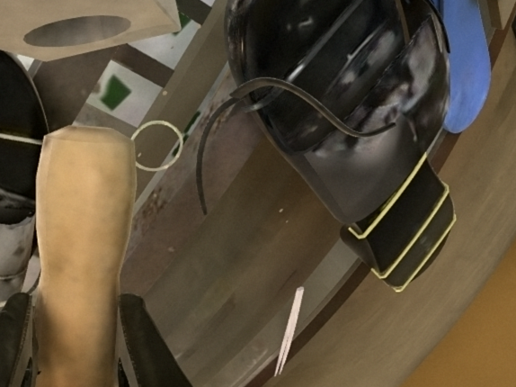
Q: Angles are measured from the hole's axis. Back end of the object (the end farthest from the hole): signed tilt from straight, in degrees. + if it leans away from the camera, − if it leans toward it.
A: 5°
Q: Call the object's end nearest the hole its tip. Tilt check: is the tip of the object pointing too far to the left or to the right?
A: right
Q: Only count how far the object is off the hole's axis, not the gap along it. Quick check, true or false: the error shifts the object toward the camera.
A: False
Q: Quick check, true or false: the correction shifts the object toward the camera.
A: True
